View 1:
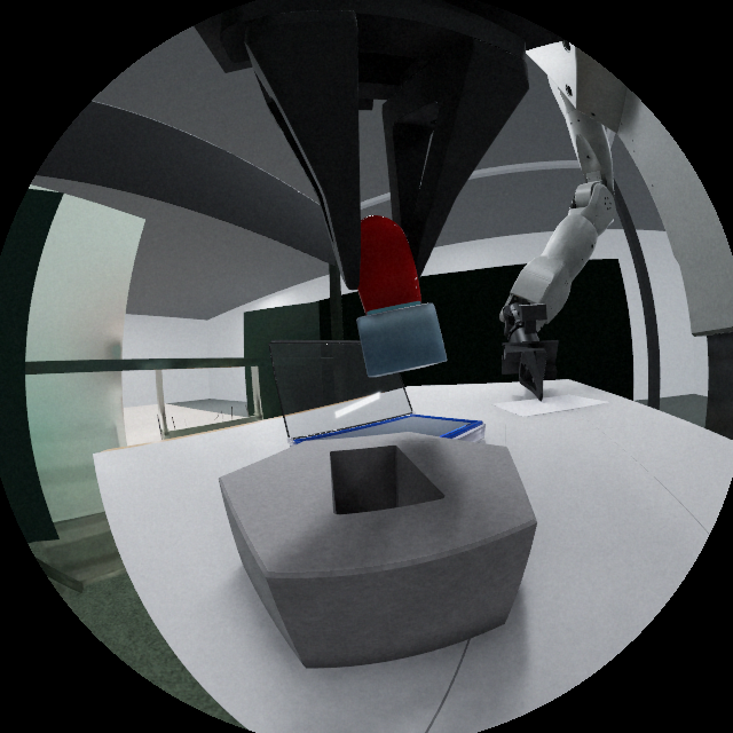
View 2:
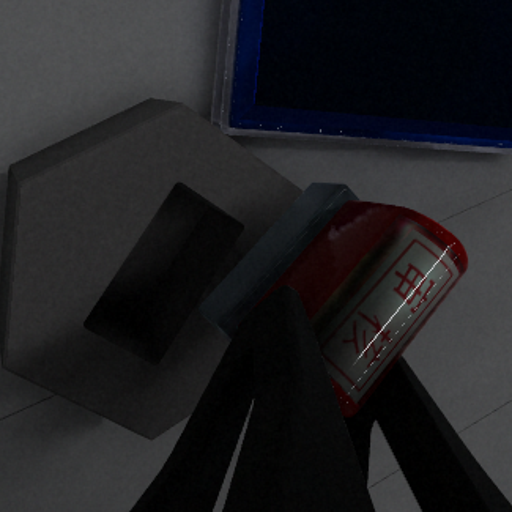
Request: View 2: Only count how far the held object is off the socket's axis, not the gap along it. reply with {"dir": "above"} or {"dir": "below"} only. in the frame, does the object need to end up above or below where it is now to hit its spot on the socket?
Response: {"dir": "below"}
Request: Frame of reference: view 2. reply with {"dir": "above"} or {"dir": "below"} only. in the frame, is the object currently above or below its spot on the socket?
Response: {"dir": "above"}
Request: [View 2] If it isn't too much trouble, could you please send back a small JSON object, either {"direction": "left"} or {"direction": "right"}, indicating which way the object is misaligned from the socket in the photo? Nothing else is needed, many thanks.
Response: {"direction": "right"}
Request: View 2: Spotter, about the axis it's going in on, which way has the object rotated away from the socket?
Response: Clockwise
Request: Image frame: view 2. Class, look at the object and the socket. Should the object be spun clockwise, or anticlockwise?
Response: anticlockwise
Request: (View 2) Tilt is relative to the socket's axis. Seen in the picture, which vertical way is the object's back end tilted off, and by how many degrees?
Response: Up, 8°
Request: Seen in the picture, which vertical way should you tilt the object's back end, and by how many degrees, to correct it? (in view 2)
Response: Down, 8°
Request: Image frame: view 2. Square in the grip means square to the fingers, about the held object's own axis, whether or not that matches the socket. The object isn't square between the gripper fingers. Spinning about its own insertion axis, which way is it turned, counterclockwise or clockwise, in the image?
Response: clockwise
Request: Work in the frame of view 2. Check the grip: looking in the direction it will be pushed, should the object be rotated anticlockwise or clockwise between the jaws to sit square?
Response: It should be rotated anticlockwise between the jaws.
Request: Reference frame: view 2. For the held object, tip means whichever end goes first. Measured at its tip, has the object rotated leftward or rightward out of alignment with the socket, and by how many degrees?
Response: Rightward, 4°
